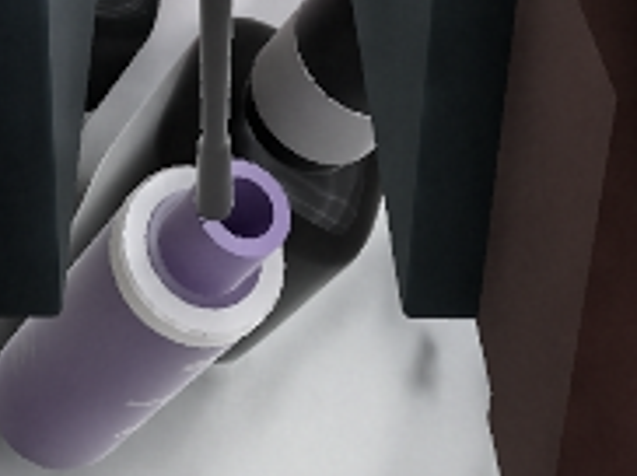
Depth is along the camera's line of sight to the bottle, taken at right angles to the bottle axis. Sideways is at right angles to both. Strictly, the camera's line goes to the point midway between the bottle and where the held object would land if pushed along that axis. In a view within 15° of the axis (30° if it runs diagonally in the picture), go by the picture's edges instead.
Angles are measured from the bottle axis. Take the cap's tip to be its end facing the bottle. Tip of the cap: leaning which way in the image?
Right
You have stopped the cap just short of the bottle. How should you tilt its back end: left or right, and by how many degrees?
Right, 20°
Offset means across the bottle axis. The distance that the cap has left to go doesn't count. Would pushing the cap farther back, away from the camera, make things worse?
No
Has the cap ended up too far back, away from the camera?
No
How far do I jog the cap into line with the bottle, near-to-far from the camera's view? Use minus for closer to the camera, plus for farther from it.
+4 mm
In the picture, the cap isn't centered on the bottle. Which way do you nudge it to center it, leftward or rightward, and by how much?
Rightward, 2 mm
